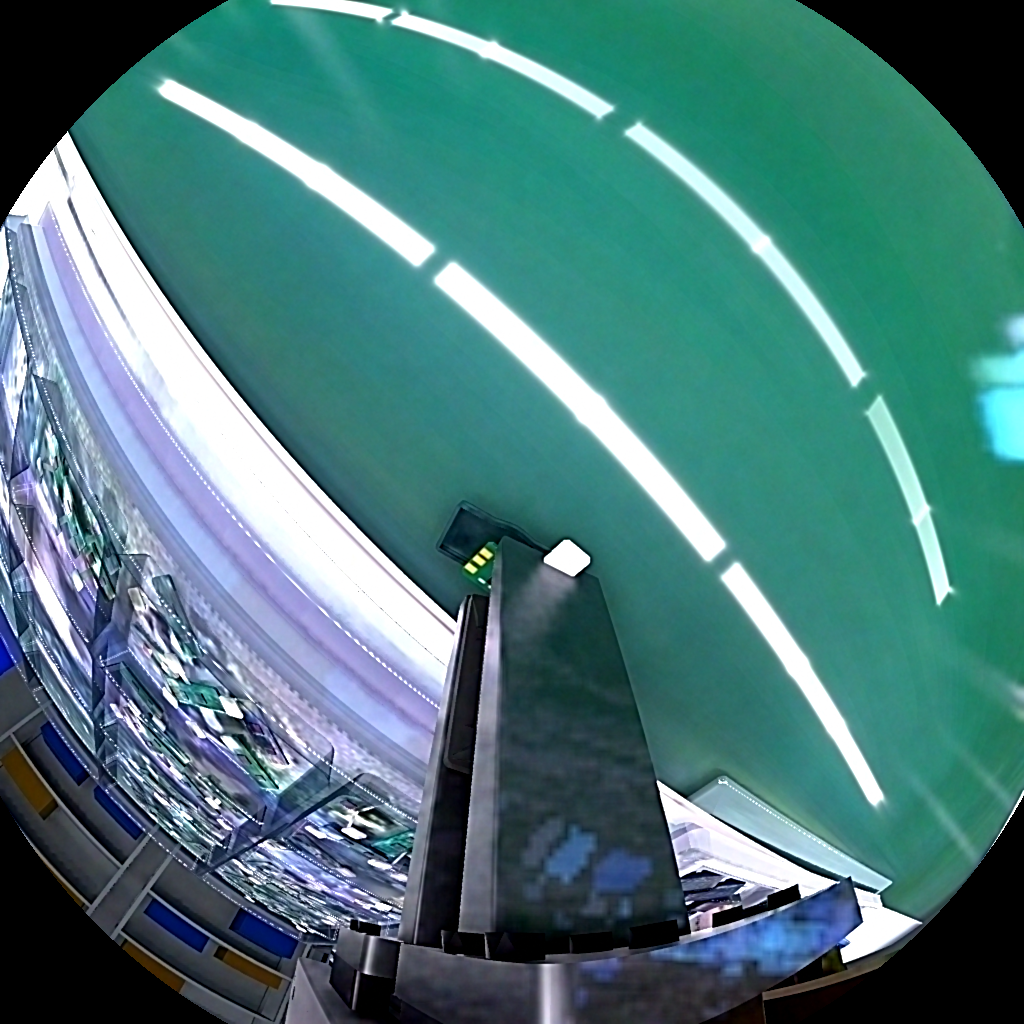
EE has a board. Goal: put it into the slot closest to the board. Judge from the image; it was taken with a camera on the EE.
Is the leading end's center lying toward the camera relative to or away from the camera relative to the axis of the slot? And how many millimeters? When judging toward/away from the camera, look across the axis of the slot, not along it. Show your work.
Leading end at x=523, y=590, slot at x=500, y=556
Gap along the axis ≈ 13.8 mm
Pushed straight in, it lands at x=525, y=569
Its miss has a component of 8.5 px away from the camera
Scale that way ≈ 3.53 px/mm
Offset = 8.5 / 3.53 = 2.4 mm
Final answer: Away, 2.4 mm

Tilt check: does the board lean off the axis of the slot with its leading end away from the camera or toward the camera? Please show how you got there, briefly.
If it were straight, the board would be seen about 24° from end-on
It's seen about 38° from end-on
Its rear end leans 38 - 24 = 14° away from the camera, so its leading end points toward the camera
Final answer: Toward

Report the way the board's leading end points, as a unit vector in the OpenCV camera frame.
[0.09, -0.45, 0.89]

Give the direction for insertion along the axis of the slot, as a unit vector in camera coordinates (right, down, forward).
[0.07, -0.22, 0.97]

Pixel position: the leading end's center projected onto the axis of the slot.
x=494, y=575
